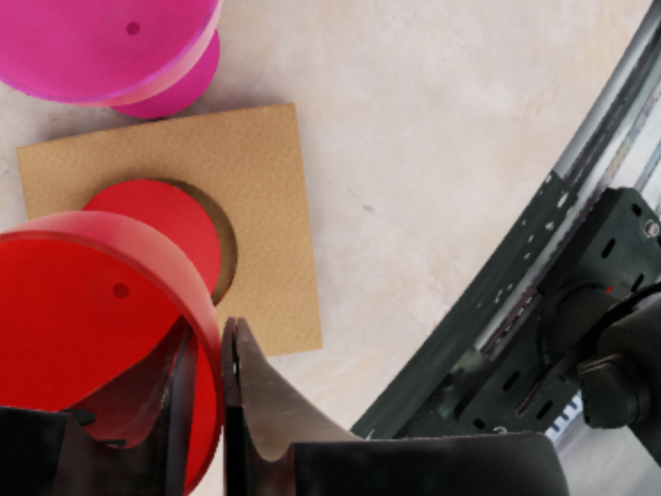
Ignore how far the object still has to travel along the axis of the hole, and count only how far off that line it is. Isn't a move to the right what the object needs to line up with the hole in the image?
Yes
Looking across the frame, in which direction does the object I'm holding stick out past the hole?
To the left.
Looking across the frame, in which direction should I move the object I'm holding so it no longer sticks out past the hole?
To the right.
